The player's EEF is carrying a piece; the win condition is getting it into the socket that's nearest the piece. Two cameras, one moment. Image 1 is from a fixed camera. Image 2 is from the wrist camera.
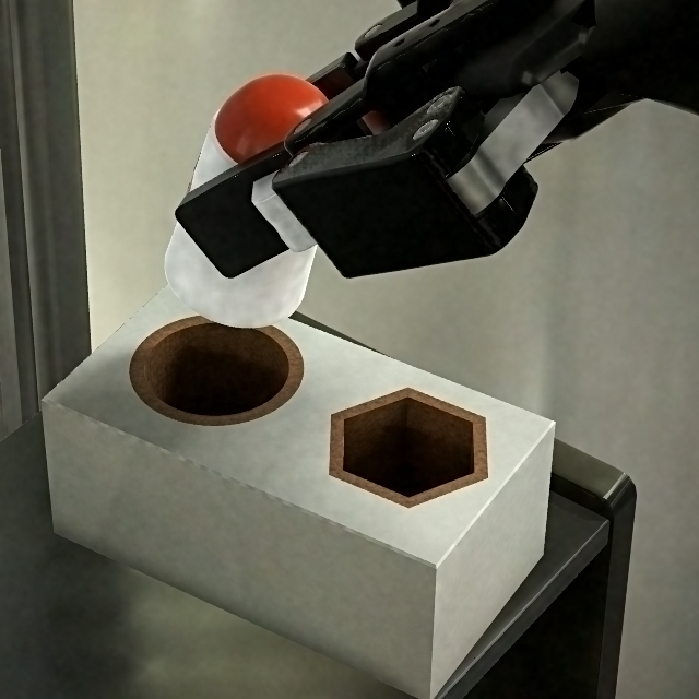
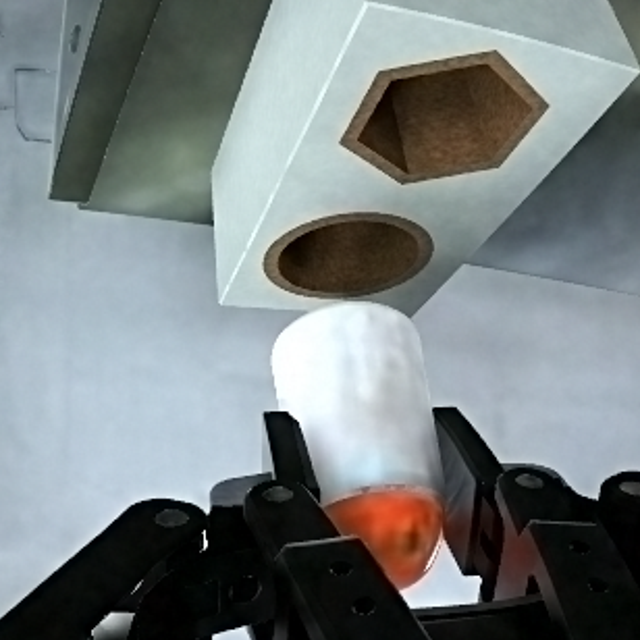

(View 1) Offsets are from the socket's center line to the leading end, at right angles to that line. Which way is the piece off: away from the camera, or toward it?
away
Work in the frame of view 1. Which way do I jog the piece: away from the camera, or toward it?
toward
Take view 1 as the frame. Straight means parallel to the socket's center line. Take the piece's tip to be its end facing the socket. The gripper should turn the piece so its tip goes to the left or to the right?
So the tip goes to the right.
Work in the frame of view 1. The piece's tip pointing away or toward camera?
away
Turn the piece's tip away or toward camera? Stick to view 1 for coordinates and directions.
toward
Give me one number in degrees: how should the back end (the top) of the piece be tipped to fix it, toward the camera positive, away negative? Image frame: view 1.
-6°
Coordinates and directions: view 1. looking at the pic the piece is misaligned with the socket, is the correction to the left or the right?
to the left
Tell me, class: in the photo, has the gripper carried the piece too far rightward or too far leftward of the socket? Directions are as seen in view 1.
It has carried it too far rightward.
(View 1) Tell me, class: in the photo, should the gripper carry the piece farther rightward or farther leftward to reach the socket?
It should carry it farther leftward.
